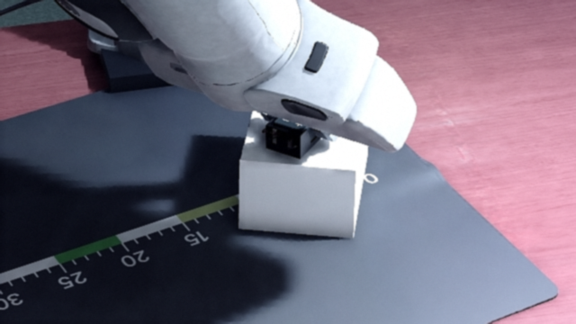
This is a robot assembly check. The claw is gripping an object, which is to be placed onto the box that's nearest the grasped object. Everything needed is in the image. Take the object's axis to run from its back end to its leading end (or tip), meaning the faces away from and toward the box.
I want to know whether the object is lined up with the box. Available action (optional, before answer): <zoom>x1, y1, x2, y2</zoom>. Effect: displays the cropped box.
<zoom>220, 20, 460, 260</zoom>
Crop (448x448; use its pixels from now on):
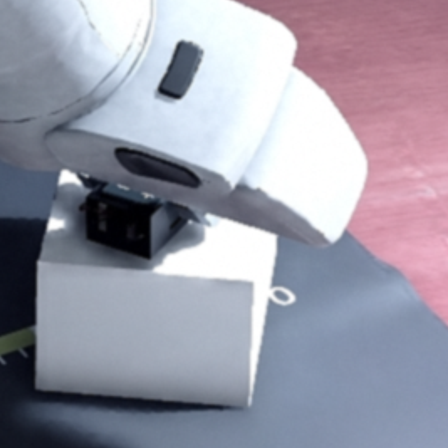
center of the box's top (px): (162, 192)
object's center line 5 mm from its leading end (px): (152, 205)
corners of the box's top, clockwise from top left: (74, 110), (282, 126), (254, 280), (36, 262)
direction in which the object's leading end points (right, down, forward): [0.00, 0.82, 0.57]
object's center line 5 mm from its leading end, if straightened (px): (153, 205)
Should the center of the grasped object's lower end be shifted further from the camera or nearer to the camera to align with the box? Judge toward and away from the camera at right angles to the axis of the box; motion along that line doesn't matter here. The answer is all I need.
further
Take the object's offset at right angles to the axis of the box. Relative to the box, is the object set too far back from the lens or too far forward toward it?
Too far forward toward the lens, 18.4 mm.
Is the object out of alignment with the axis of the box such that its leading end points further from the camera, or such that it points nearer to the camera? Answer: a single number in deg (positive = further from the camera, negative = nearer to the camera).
-1
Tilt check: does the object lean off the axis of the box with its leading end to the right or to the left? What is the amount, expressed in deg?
0 degrees
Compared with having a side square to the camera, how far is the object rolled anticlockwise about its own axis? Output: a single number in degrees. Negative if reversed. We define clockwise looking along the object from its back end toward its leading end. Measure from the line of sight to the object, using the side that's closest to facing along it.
-29
